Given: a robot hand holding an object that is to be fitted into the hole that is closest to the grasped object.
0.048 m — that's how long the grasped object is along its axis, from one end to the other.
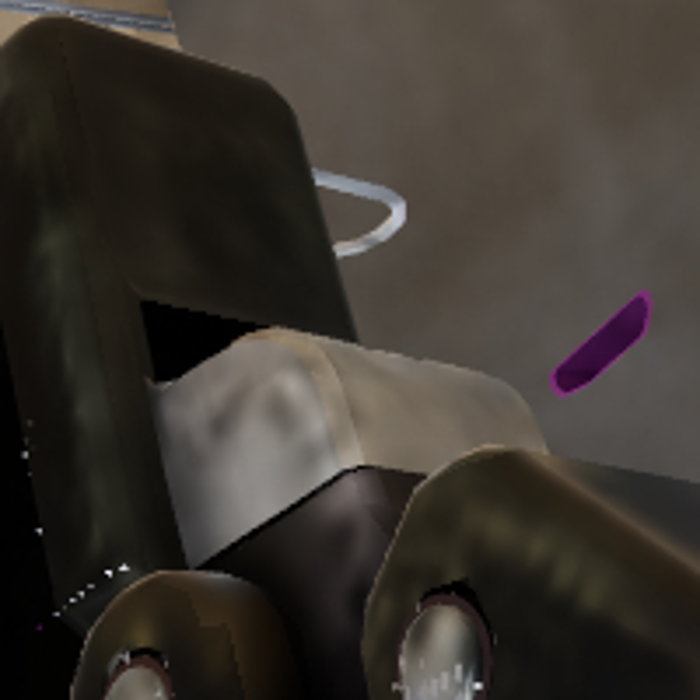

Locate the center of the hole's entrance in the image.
(602, 348)
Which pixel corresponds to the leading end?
(387, 235)
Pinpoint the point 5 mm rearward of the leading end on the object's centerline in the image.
(339, 222)
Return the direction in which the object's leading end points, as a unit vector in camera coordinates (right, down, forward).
[0.66, 0.26, 0.71]
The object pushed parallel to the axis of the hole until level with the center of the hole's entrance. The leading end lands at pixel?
(576, 253)
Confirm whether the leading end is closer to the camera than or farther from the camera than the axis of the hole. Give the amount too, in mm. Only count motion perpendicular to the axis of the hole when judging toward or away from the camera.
3.8 mm farther
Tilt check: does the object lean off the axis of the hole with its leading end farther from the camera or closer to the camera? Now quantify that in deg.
7° farther
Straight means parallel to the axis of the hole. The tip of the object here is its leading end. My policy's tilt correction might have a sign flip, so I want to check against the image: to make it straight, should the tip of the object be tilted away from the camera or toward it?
The tip should be tilted toward the camera.
